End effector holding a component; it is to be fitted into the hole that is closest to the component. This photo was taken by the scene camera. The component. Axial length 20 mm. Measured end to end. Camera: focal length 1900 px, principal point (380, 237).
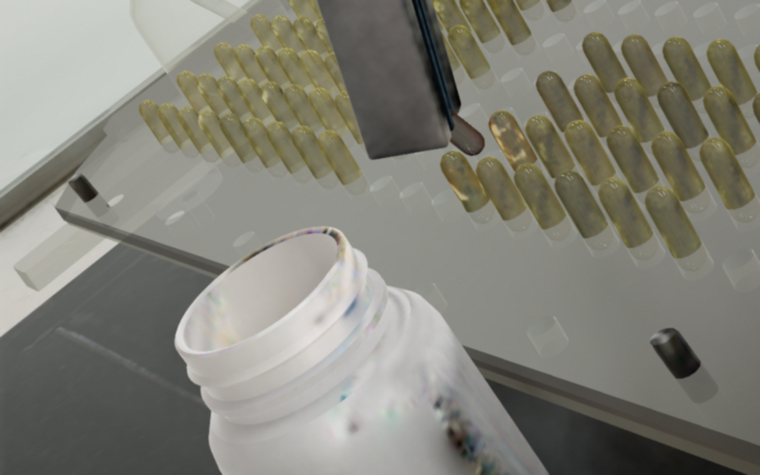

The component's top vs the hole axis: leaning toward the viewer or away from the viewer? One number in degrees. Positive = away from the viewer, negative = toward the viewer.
8
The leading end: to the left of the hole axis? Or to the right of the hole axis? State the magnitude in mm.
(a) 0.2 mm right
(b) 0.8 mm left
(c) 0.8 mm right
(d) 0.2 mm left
b
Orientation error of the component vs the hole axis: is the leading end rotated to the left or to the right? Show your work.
Leading end at (481, 150)
10 mm back along its center line: (449, 124)
If it were straight, that would be at (461, 116)
The difference has a component of 14.7 px to the left
At about 4.29 px/mm, that's 14.7 / 4.29 = 3.4 mm
Its top leans asin(3.4 / 10) = 20° that way, so its leading end points to the right
Answer: right
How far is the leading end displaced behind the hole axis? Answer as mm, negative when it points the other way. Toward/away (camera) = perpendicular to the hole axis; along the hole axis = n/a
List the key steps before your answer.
Leading end at (481, 150), hole at (489, 157)
Gap along the axis ≈ 3.5 mm
Pushed straight in, it lands at (488, 162)
Its miss has a component of 3.9 px toward the viewer
Scale that way ≈ 1.6 px/mm
Offset = 3.9 / 1.6 = 2.4 mm
Answer: -2.4
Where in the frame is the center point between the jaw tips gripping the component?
(415, 129)
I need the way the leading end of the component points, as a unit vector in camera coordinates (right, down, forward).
[0.77, 0.60, 0.22]
